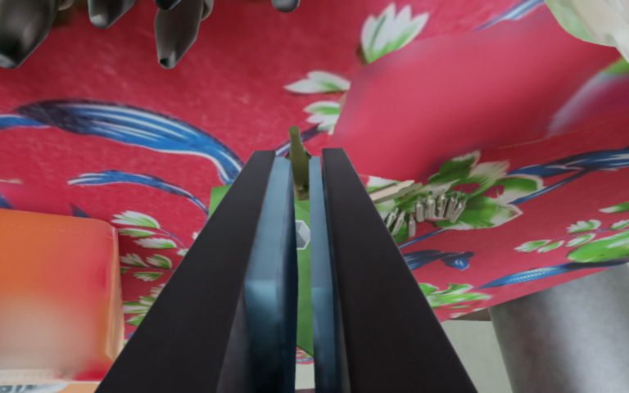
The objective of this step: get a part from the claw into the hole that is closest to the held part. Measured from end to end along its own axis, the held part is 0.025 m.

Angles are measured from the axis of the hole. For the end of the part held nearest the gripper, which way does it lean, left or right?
left
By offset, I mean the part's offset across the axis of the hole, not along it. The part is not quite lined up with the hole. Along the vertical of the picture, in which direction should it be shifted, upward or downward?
Downward
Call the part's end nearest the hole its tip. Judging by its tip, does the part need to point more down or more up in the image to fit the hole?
up
